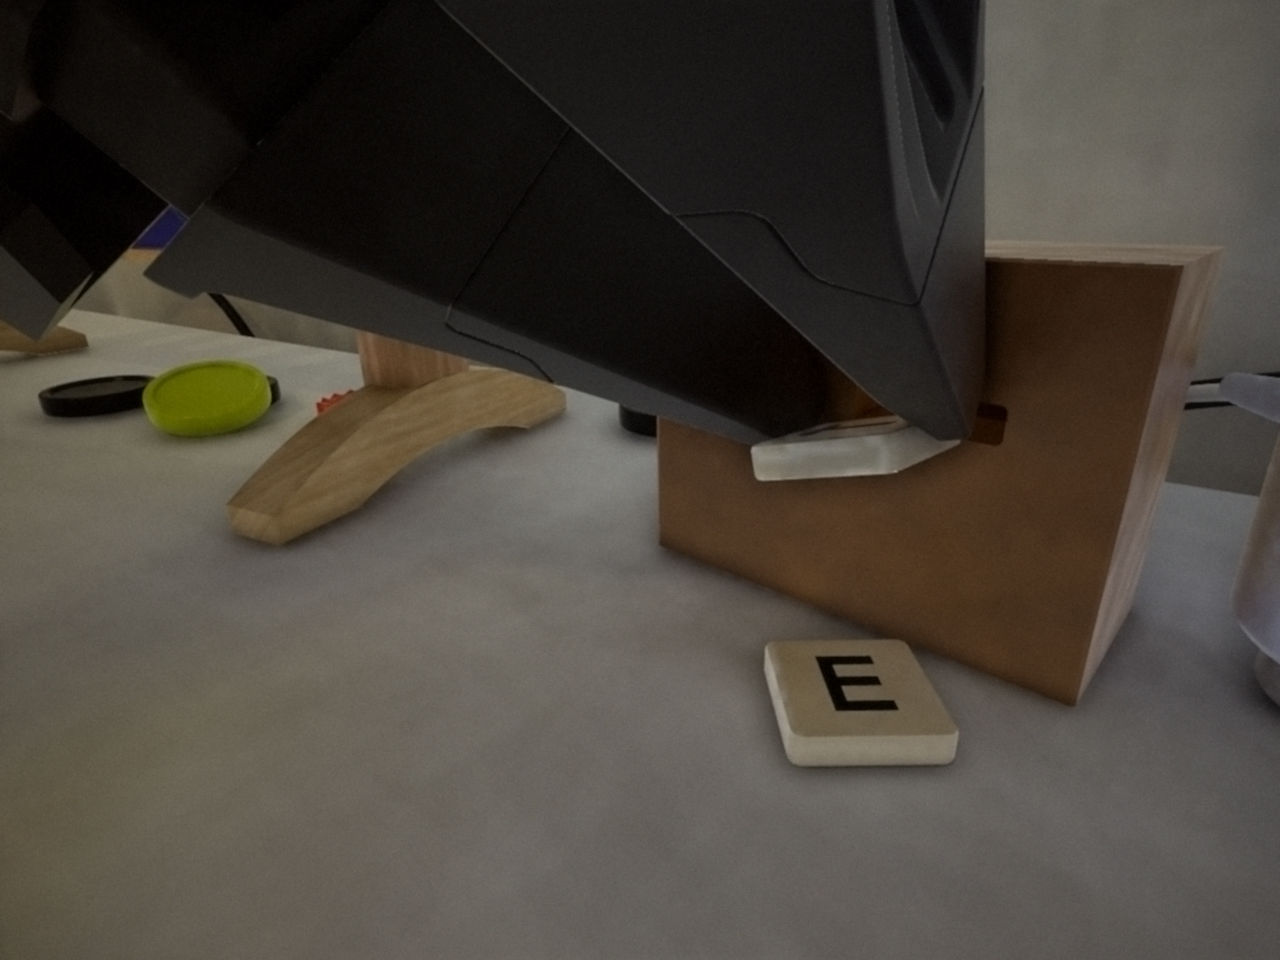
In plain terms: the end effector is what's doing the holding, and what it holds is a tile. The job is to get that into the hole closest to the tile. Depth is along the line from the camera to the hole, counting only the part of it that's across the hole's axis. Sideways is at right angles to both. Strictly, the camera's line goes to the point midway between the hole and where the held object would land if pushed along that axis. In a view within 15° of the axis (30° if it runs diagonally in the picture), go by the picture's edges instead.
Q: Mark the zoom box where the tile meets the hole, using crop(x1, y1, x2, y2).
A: crop(700, 220, 1090, 610)
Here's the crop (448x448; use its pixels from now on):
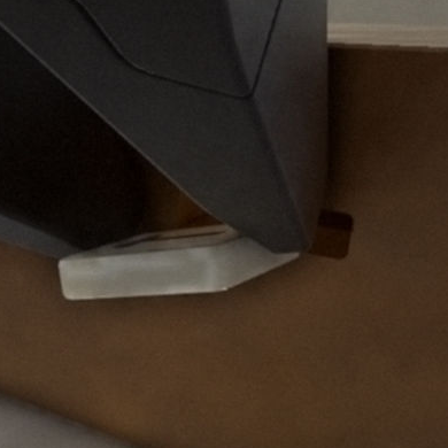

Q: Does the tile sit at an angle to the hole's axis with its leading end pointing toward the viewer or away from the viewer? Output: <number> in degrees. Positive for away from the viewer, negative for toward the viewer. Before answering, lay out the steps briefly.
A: If it were straight, the tile would be seen about 29° from end-on
It's seen about 27° from end-on
Its back end leans 29 - 27 = 2° toward the viewer, so its leading end points away from the viewer
Final answer: 2

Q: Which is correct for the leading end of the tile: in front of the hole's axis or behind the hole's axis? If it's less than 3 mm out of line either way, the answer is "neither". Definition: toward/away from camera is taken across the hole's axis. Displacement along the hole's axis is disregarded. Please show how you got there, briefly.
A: Leading end at [218, 244], hole at [258, 221]
Gap along the axis ≈ 1.2 mm
Pushed straight in, it lands at [223, 241]
Its miss has a component of 41.0 px away from the viewer
Scale that way ≈ 8.19 px/mm
Offset = 41.0 / 8.19 = 5.0 mm
Final answer: Behind

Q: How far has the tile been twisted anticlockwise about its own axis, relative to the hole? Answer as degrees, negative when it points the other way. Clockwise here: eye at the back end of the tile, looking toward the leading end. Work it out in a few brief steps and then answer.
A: Across its leading end, its midline runs from [215, 225] to [221, 263]
Matched to the hole, that would run from [221, 225] to [215, 262]
So it's rolled about 17° anticlockwise
Final answer: 17

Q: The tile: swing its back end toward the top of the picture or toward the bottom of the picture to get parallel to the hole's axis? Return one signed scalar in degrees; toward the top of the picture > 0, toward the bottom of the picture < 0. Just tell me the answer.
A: -4

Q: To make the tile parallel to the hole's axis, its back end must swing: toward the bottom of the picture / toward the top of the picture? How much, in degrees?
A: 4° down
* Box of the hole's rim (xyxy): [175, 185, 354, 261]
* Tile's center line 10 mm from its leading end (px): [176, 259]
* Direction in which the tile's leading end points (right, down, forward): [0.69, -0.21, 0.69]
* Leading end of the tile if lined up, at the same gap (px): [253, 223]
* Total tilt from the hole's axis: 4°
